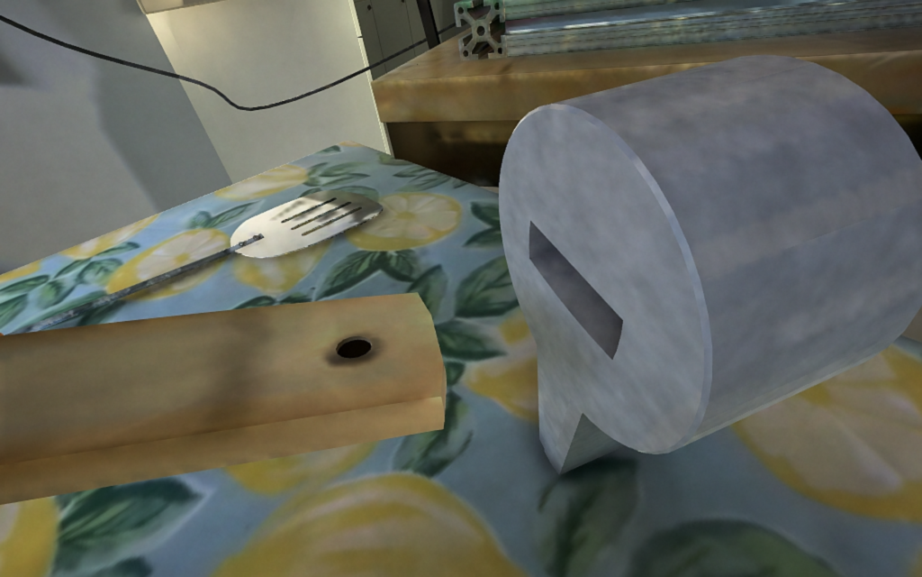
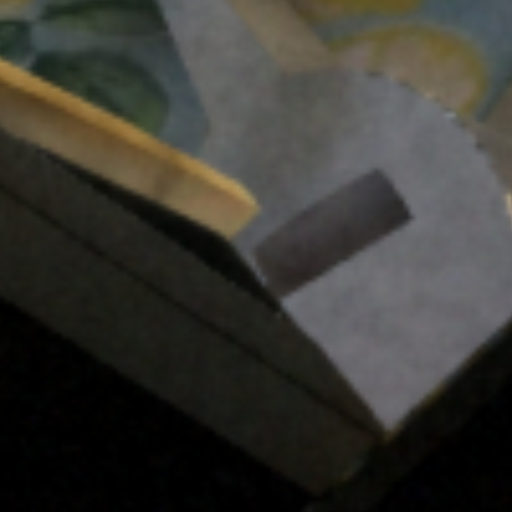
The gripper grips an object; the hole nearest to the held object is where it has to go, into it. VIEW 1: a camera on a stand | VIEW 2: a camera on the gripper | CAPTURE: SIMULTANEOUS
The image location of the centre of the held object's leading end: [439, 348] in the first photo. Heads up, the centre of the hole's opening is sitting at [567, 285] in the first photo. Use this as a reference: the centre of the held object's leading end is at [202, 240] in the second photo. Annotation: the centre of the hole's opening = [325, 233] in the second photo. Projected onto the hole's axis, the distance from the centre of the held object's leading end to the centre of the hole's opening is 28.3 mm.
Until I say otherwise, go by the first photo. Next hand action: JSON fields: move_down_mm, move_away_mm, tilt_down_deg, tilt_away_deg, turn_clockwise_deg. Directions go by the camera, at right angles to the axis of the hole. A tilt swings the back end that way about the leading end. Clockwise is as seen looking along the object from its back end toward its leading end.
{"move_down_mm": -3.0, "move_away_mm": 9.6, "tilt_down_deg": 12, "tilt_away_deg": 1, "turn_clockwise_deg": 11}
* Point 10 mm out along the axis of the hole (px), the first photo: [520, 301]
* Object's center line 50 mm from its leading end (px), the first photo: [72, 398]
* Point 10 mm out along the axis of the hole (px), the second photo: [290, 218]
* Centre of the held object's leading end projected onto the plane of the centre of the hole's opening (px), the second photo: [306, 282]
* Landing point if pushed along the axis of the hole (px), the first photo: [596, 292]
